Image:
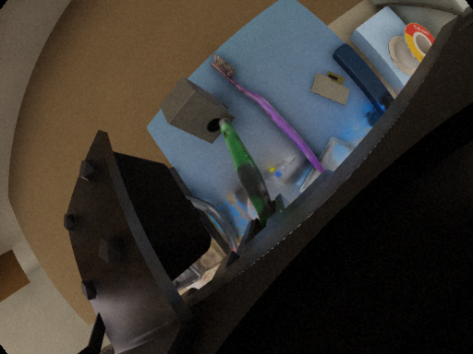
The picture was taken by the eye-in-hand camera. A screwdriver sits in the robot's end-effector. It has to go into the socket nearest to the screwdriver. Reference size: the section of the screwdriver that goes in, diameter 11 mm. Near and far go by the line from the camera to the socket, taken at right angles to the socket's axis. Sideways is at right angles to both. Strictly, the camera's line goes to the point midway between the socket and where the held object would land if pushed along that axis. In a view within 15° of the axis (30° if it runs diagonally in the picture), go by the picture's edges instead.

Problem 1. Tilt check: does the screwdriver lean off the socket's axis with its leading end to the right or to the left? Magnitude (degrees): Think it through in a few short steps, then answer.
Leading end at (223, 121)
50 mm back along its center line: (246, 167)
If it were straight, that would be at (257, 162)
The difference has a component of 12.0 px to the left
At about 1.49 px/mm, that's 12.0 / 1.49 = 8.1 mm
Its back end leans asin(8.1 / 50) = 9° that way, so its leading end points to the right
Answer: 9° right

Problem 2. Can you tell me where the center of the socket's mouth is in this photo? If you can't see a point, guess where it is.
(214, 125)

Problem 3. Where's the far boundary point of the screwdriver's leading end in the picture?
(226, 124)

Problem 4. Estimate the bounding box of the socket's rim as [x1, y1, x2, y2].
[207, 119, 221, 131]

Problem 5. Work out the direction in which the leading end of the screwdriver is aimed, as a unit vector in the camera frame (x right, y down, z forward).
[-0.34, -0.78, 0.52]

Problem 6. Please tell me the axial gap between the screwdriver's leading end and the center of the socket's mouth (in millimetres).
2.5

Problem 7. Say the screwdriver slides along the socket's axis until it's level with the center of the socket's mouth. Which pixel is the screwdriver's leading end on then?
(222, 120)
